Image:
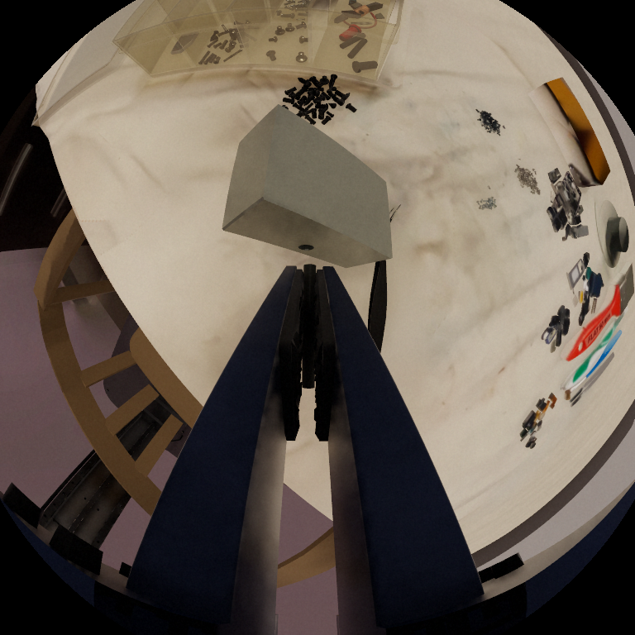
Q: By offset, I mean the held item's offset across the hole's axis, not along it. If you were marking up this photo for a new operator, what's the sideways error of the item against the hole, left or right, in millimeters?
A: Right, 2 mm
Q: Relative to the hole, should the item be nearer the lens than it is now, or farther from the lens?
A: Nearer
